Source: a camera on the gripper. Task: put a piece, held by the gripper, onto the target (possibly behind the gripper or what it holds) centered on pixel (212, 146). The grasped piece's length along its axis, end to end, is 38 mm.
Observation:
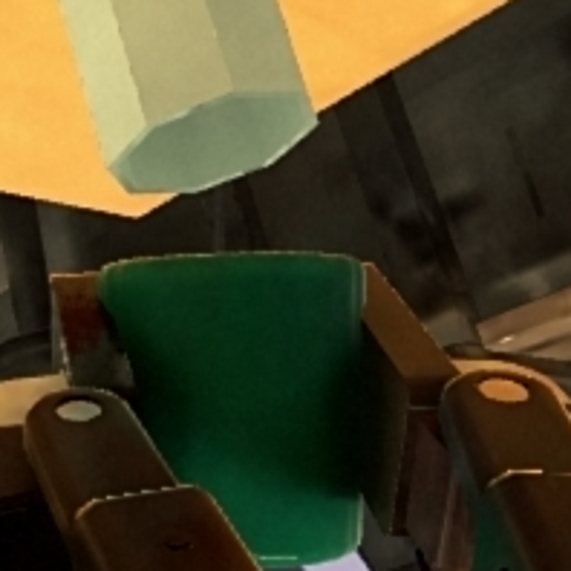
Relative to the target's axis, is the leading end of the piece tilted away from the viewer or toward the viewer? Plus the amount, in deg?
14 deg toward

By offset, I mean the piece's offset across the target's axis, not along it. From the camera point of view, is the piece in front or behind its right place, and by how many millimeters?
Behind, 3.0 mm

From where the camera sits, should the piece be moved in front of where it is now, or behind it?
in front

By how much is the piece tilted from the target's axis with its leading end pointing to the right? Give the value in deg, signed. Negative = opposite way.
16

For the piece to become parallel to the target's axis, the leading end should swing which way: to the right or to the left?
Left

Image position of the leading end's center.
x=228, y=261

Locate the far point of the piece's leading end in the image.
x=239, y=269

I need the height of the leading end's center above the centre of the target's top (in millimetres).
15.0

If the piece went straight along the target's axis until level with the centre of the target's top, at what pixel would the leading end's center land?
x=197, y=161
